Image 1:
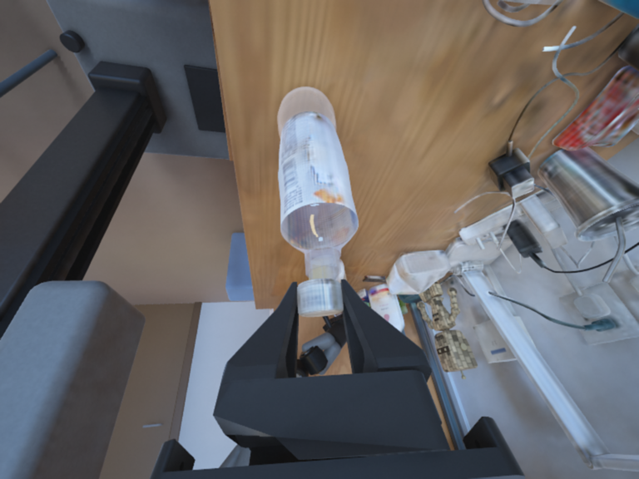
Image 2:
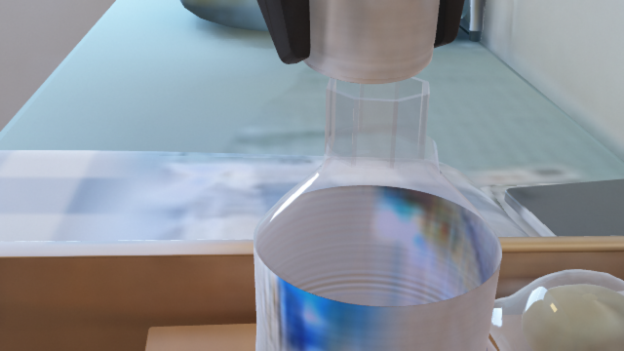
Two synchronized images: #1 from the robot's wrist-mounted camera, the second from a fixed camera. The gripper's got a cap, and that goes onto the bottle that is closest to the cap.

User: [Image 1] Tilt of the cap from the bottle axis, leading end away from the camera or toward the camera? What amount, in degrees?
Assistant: toward, 9.6°
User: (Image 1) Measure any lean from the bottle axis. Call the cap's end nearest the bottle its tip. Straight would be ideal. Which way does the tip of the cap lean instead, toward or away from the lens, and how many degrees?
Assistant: Toward the lens, 9.6°
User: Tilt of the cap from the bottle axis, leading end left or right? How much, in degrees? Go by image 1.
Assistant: right, 1.1°
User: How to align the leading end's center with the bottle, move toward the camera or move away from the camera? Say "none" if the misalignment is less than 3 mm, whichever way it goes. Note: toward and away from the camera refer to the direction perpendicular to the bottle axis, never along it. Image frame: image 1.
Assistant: none
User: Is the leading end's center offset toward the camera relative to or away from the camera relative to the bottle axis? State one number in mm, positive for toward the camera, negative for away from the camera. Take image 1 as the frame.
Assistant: -0.5
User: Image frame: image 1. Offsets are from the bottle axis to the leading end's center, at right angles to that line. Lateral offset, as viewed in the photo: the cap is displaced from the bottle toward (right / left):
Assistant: Left
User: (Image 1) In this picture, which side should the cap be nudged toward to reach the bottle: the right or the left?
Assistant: It should be nudged toward the right.
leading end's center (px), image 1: (318, 283)
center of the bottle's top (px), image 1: (323, 273)
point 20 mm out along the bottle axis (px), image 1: (327, 302)
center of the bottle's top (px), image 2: (378, 85)
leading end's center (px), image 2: (362, 58)
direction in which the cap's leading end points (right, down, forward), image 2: [-0.05, 0.83, 0.55]
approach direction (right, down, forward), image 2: [-0.02, 0.91, 0.41]
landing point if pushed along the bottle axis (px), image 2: (361, 87)
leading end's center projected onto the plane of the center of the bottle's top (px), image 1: (317, 274)
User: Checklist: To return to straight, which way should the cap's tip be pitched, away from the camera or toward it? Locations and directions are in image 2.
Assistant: The tip should be pitched 9.3° toward the camera.
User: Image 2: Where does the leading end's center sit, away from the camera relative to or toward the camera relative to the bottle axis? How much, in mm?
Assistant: toward, 2.1 mm
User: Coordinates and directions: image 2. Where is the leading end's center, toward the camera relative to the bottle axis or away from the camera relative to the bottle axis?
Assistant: toward
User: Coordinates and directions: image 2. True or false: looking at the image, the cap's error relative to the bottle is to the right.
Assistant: False
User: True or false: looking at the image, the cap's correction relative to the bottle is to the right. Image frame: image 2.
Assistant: True
